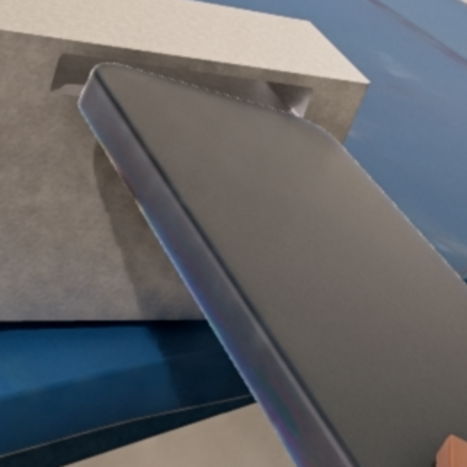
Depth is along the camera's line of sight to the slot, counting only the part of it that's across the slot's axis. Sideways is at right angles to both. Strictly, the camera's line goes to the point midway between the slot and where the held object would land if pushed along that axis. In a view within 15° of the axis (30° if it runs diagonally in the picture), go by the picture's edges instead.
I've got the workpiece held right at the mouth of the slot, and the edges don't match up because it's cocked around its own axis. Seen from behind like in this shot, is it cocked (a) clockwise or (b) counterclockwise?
a
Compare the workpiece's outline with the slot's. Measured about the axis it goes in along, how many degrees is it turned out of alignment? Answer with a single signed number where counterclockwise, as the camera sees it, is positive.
-8 degrees
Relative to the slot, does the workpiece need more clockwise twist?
No.
